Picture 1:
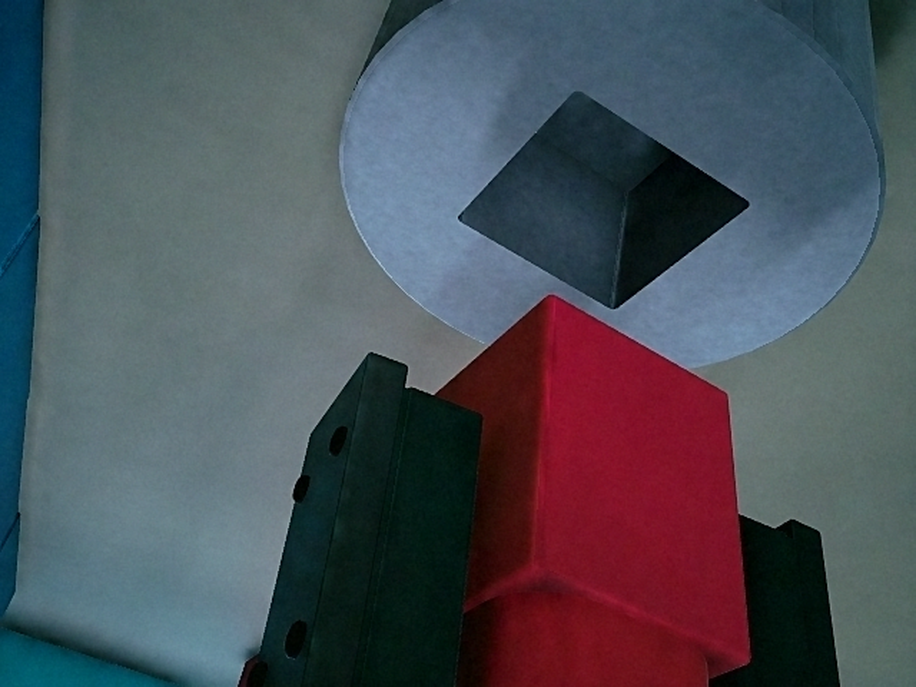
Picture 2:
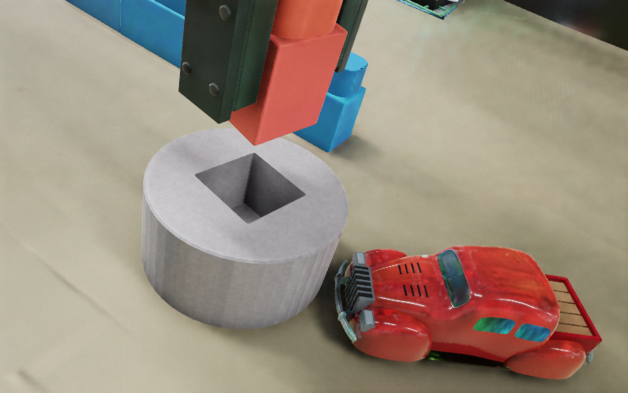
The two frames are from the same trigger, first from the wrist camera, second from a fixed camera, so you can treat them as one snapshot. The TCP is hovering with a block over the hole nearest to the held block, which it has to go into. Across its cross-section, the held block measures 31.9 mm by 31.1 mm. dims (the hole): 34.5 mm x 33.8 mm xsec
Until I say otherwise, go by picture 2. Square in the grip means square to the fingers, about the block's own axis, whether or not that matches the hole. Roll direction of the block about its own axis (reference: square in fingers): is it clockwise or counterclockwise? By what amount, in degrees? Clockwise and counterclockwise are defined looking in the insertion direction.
clockwise, 7°
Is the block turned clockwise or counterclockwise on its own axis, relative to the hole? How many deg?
clockwise, 2°
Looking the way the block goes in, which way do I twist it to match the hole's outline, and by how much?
Counterclockwise, 2°
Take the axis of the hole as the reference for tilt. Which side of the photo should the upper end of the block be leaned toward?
The left.
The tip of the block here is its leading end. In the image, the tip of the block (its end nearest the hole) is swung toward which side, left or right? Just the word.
left
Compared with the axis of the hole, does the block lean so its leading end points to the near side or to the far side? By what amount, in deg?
far side, 5°
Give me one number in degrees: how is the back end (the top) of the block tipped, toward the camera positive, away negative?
+5°
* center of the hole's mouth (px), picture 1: (597, 211)
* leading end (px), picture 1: (568, 401)
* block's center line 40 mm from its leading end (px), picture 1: (557, 672)
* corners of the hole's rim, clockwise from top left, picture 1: (576, 88), (752, 204), (613, 311), (455, 219)
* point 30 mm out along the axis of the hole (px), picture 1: (574, 355)
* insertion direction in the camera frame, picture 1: [0.19, -0.77, 0.61]
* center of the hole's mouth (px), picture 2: (251, 185)
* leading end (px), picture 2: (260, 109)
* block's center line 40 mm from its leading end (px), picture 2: (284, 8)
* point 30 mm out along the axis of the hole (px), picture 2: (263, 125)
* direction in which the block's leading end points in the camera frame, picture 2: [-0.27, 0.68, 0.68]
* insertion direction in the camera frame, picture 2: [-0.24, 0.75, 0.62]
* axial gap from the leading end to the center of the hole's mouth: 36.4 mm
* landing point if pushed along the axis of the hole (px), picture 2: (245, 183)
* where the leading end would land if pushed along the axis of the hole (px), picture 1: (596, 223)
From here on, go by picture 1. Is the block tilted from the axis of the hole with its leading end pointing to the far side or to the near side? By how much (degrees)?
far side, 3°
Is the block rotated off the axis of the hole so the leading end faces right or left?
left
